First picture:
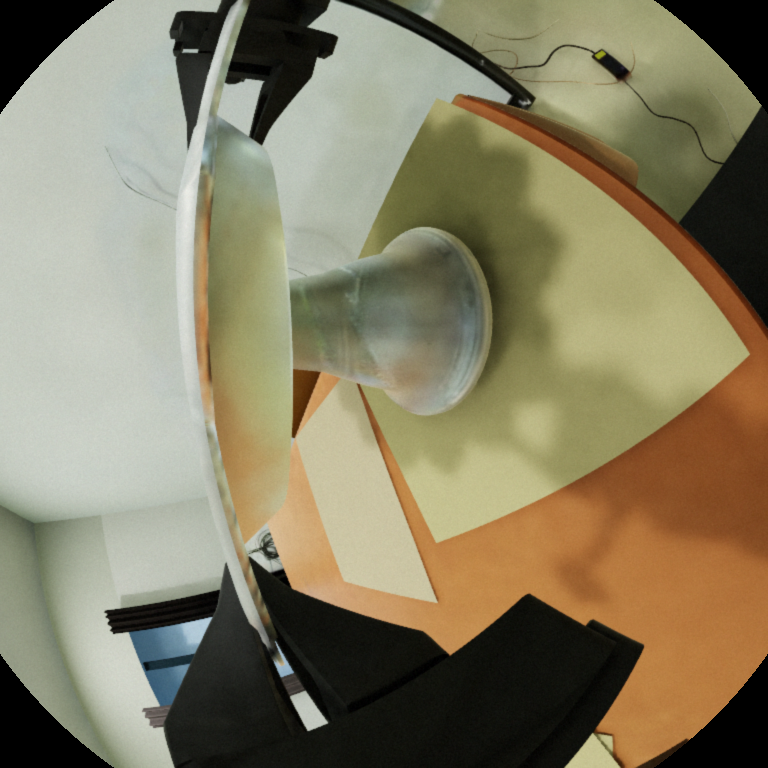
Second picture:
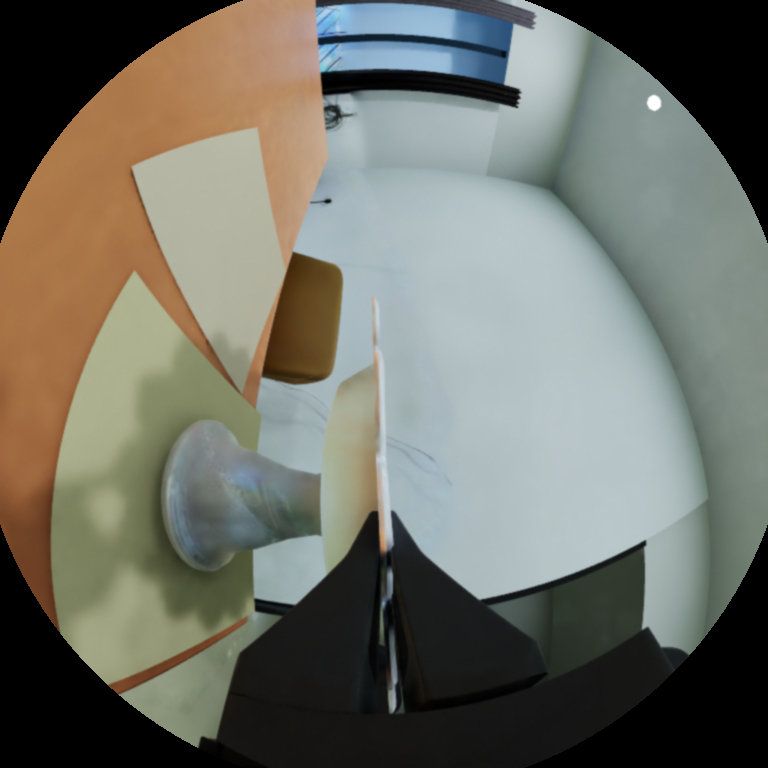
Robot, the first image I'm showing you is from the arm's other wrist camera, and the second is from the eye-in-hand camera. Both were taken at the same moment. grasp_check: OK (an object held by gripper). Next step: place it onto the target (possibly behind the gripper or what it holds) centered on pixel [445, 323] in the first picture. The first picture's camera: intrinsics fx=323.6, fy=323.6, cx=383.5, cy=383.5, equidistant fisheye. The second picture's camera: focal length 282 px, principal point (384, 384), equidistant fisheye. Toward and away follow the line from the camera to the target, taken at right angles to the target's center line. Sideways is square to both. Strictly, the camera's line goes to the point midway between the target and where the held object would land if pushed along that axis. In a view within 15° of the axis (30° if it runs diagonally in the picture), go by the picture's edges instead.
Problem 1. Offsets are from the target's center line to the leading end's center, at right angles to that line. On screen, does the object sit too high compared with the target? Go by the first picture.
Yes
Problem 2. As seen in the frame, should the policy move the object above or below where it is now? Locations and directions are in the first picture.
Below
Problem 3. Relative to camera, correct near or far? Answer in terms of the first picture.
Near
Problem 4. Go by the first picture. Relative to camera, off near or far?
Far
